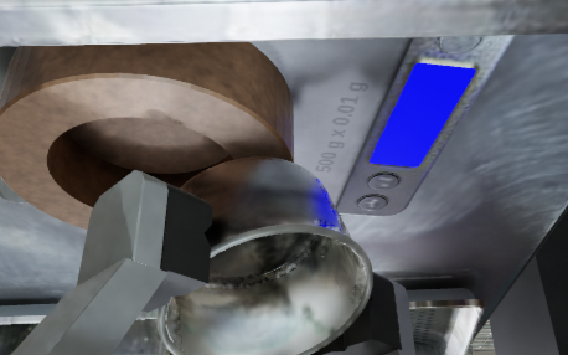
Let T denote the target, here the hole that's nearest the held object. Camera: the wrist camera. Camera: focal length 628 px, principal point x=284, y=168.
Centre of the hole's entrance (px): x=145, y=175
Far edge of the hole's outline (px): x=147, y=220
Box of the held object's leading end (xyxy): [155, 153, 327, 282]
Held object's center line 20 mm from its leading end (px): x=265, y=292
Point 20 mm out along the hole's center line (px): x=134, y=256
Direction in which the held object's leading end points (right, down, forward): [-0.26, -0.63, 0.74]
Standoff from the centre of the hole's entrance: 0.0106 m
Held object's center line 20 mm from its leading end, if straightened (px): x=241, y=309
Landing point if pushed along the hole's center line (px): x=245, y=182
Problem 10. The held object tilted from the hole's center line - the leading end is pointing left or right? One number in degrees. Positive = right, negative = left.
-12
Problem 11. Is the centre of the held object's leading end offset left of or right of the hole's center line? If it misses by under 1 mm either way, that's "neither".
Right
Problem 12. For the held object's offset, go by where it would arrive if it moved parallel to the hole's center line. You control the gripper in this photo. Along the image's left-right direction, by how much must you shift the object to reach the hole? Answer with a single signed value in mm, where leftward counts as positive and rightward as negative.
+22.6 mm
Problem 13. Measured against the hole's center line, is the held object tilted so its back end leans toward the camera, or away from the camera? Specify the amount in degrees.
Toward, 18 degrees
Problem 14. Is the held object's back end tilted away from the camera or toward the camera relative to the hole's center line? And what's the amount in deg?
Toward, 18 degrees
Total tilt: 22 degrees
